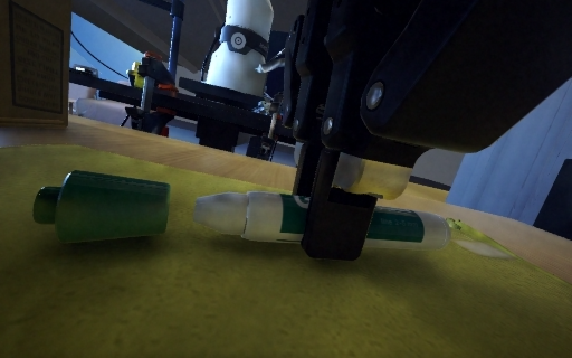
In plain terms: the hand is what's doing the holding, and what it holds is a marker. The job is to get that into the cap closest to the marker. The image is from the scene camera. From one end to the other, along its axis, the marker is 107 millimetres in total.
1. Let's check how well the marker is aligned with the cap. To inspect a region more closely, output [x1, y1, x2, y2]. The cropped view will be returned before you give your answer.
[120, 110, 340, 330]
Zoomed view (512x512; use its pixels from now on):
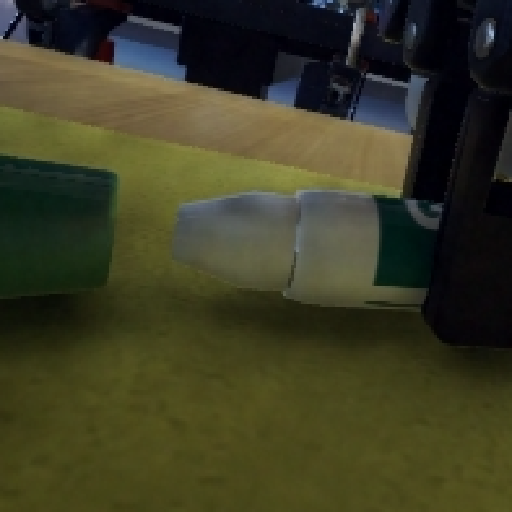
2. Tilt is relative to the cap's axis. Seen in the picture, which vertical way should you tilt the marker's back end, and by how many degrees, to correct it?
Up, 4°
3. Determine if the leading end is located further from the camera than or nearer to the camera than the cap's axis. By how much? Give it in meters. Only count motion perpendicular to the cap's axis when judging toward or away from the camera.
Can't tell exactly from this view: somewhere between 0.0190 m nearer and 0.0020 m further. A closer look or another angle would help.
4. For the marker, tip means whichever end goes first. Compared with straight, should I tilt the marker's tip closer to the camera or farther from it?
Closer to the camera.
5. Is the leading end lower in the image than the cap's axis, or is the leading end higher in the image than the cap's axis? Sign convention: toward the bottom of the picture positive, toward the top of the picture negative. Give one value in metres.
0.0002
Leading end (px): (176, 232)
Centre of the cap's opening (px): (110, 229)
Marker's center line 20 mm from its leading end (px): (314, 245)
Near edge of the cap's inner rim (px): (114, 229)
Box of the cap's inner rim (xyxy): [103, 176, 117, 283]
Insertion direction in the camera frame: [-0.84, -0.10, -0.53]
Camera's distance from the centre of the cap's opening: 8.0 cm
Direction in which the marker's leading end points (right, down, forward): [-0.94, -0.14, -0.30]
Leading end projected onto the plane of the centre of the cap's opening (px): (111, 230)
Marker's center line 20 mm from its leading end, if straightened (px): (305, 235)
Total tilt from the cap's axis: 15°
